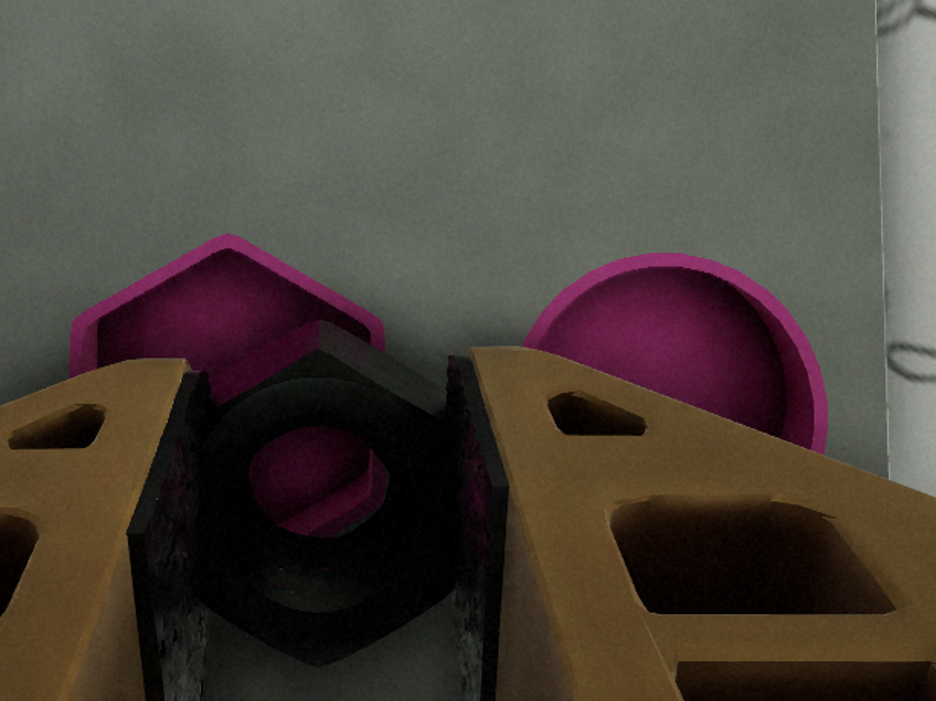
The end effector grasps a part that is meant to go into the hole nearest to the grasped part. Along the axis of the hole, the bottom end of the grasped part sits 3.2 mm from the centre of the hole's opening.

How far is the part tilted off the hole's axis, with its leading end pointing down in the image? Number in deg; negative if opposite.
-2.7
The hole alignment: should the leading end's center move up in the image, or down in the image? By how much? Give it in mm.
up, 2.5 mm
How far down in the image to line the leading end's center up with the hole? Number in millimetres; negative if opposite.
-2.5
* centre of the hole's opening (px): (226,411)
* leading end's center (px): (319,459)
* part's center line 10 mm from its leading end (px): (318,510)
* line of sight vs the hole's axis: 13.7°
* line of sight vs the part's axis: 17.4°
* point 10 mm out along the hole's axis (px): (214,447)
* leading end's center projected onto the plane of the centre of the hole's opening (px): (320,447)
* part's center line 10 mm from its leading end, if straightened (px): (318,502)
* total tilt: 2.7°
